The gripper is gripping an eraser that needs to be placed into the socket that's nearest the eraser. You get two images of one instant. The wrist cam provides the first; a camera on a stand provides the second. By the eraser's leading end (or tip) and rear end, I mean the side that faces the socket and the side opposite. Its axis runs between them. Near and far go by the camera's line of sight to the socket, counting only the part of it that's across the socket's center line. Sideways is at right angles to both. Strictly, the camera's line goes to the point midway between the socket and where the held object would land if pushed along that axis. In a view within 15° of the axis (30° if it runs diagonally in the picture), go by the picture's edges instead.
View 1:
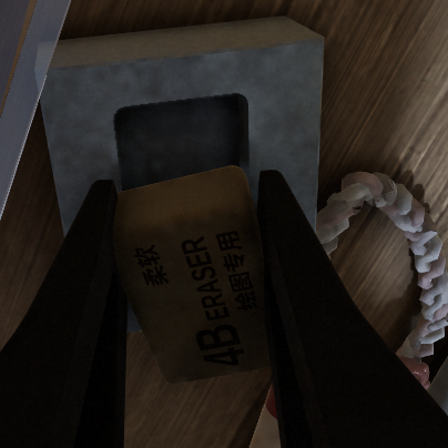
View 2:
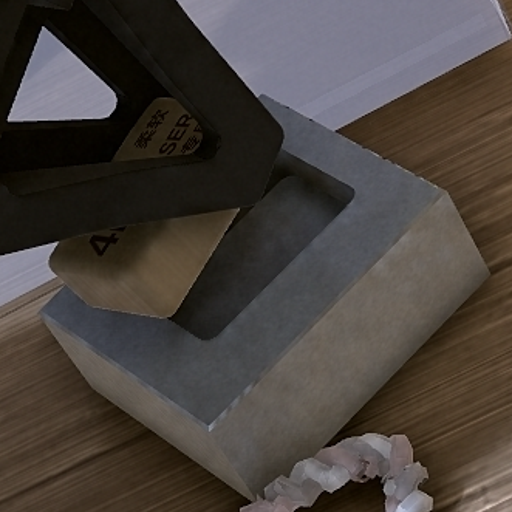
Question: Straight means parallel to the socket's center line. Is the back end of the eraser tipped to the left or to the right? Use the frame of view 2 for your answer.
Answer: left
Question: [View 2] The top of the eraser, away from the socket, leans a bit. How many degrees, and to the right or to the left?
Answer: 11° to the left
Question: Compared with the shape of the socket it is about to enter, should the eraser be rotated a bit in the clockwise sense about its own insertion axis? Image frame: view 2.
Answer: Yes
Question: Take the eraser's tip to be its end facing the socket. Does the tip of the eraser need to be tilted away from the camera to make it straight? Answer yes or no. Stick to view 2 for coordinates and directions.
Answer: yes
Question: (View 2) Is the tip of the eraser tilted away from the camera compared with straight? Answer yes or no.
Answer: no
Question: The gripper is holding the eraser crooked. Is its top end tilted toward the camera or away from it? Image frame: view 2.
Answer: away
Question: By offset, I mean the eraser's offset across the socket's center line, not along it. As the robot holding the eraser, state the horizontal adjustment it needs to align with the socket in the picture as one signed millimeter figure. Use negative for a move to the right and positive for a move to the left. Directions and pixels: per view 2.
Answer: -7.4 mm
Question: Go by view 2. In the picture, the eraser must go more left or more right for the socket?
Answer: More right
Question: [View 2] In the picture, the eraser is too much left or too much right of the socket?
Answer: Too much left
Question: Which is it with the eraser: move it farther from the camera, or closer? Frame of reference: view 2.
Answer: Move it farther from the camera, 2.5 mm.
